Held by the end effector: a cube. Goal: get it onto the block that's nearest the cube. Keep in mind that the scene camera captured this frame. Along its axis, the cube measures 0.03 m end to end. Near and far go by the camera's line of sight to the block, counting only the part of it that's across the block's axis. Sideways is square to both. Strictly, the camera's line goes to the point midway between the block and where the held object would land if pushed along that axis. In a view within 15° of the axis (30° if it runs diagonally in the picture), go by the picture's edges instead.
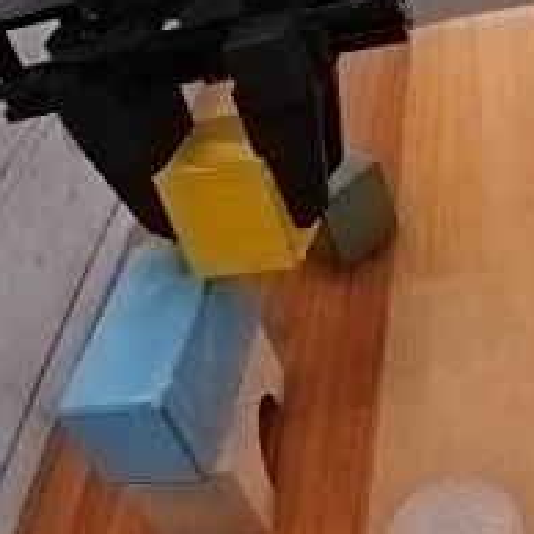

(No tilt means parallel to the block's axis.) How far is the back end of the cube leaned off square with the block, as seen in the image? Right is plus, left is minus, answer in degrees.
2.7°
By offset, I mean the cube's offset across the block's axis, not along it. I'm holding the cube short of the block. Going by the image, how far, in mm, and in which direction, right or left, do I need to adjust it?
34.1 mm, left
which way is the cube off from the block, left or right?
right
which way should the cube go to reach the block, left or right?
left
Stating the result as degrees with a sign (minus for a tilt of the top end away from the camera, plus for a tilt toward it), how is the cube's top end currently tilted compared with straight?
-4.5°
